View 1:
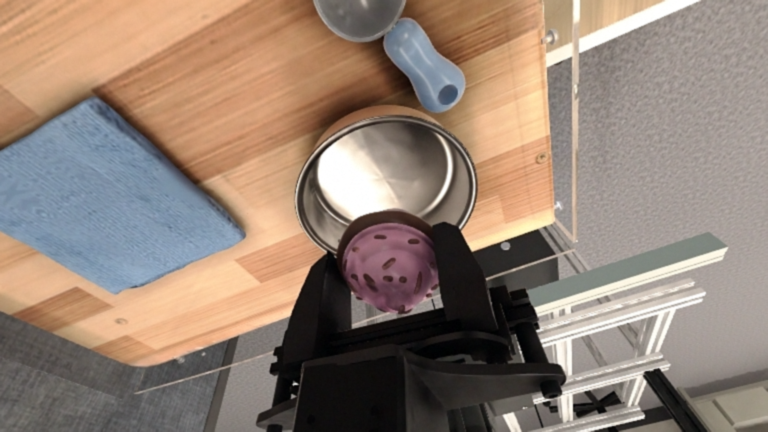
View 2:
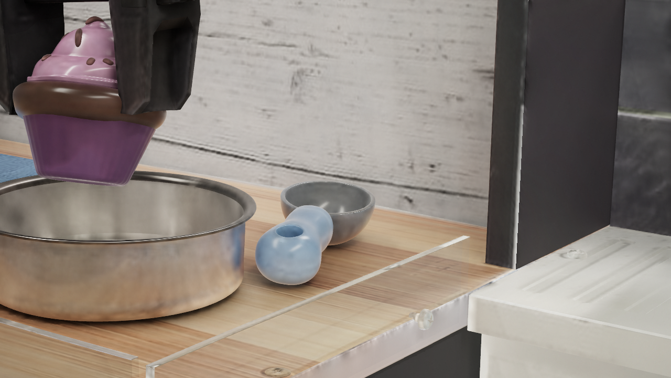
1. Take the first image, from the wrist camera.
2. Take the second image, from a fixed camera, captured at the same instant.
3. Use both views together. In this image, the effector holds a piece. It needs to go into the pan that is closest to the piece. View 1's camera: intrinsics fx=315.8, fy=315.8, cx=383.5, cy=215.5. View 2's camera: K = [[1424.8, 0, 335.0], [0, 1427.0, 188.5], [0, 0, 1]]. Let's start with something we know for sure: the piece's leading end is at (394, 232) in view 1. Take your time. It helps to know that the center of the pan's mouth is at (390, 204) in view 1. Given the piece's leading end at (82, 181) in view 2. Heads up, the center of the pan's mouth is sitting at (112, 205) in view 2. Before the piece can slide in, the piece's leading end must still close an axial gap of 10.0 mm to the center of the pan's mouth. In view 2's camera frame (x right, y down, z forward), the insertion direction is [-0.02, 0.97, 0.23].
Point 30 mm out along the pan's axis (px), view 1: (398, 243)
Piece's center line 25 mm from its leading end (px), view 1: (392, 259)
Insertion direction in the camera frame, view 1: [-0.11, -0.64, 0.76]
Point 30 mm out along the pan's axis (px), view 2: (111, 119)
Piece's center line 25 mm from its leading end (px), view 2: (90, 107)
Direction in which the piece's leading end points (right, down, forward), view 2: [-0.10, 0.99, -0.06]
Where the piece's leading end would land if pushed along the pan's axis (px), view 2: (82, 210)
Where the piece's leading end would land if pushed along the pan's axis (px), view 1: (392, 220)

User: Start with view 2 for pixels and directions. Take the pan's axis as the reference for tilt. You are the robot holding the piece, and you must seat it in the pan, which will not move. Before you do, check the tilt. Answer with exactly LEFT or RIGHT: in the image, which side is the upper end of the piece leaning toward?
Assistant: RIGHT

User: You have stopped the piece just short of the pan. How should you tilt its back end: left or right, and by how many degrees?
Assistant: Left, 7.3°

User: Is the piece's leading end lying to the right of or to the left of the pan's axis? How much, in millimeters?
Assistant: Left, 10 mm

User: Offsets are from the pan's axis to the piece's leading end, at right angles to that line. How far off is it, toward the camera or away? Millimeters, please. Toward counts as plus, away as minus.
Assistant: +6 mm

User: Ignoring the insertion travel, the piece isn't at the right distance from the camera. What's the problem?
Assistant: It's too close to the camera.

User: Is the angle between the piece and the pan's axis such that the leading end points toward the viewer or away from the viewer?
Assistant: Toward

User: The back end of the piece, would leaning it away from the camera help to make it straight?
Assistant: No
